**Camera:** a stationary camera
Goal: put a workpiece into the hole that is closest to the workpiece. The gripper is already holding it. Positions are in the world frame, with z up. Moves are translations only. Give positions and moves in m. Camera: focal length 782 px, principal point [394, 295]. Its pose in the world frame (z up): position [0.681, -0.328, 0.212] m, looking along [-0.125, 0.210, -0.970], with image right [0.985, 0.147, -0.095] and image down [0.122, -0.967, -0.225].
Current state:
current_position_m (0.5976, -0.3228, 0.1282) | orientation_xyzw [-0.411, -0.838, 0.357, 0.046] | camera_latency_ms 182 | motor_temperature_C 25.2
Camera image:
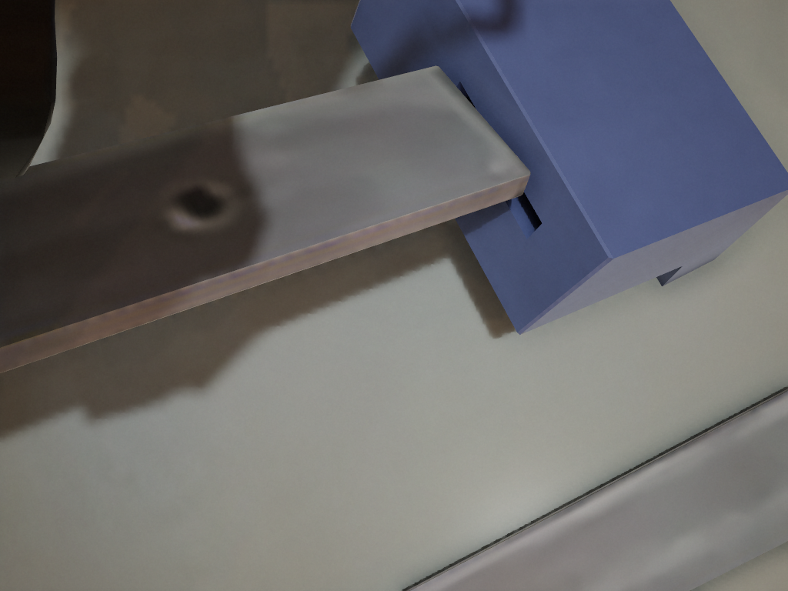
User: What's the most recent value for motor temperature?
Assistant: 25.2 C

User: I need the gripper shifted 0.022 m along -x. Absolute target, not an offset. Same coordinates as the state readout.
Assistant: (0.5756, -0.3228, 0.1282)
